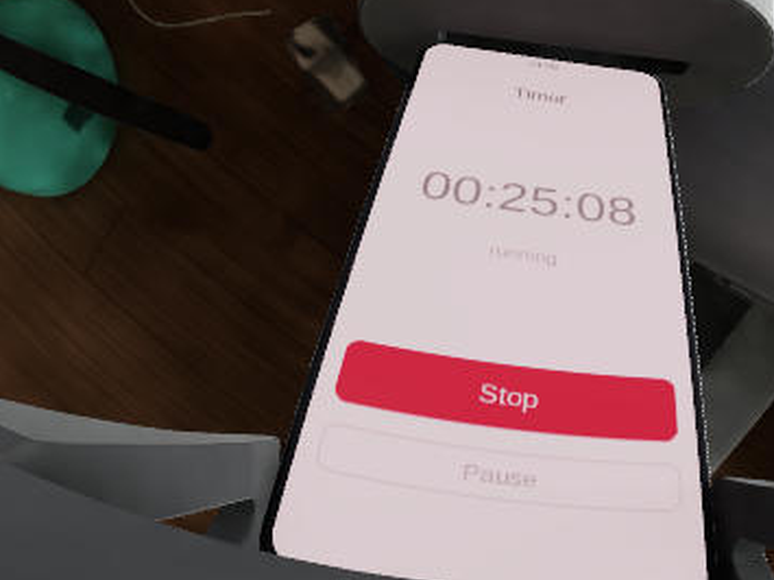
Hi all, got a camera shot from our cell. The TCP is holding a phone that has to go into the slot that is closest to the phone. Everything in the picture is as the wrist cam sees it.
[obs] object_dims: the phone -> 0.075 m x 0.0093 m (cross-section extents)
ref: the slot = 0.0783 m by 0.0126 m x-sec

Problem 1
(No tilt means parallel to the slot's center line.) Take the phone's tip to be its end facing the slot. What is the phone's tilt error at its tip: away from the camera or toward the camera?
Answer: The tip is off by 35° away from the camera.
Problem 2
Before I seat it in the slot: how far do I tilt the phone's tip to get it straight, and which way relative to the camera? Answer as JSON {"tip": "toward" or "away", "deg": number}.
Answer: {"tip": "toward", "deg": 35}
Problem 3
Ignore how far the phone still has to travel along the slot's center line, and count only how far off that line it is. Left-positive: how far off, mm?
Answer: 6.6 mm
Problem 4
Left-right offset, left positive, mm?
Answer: 6.6 mm
